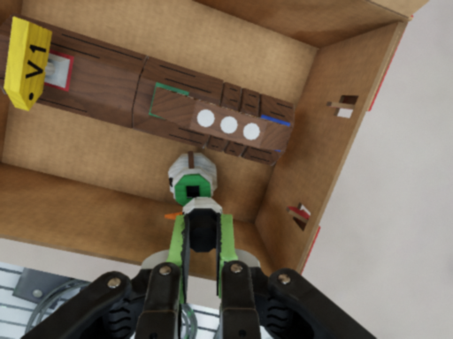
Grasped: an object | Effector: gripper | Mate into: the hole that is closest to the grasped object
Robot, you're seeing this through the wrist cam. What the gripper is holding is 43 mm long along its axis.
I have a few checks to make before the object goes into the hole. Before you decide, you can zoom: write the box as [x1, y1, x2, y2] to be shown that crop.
[160, 150, 260, 250]
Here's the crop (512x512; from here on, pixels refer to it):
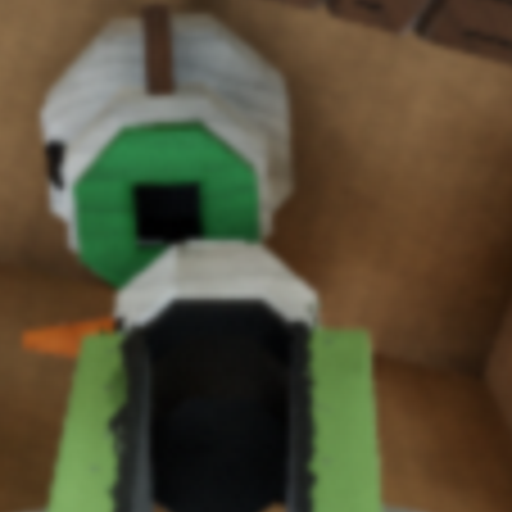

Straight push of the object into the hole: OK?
No. Swing the object's back end 9° nearer to the camera, pivoting on its leading end. Turn it 5° anticlockwise, as seen from its back end. Move the object 6.2 mm to the left and 3.3 mm nearer to the camera. Then slide it straight in.

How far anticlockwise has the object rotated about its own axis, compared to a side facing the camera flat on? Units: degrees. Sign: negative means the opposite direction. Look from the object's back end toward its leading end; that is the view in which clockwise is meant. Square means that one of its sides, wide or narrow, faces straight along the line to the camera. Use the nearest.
-1
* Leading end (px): (215, 256)
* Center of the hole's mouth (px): (168, 218)
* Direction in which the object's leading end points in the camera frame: [-0.08, -0.42, 0.91]
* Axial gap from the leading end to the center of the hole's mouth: 6.5 mm
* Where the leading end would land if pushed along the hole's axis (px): (214, 239)
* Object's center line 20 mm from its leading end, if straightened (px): (219, 317)
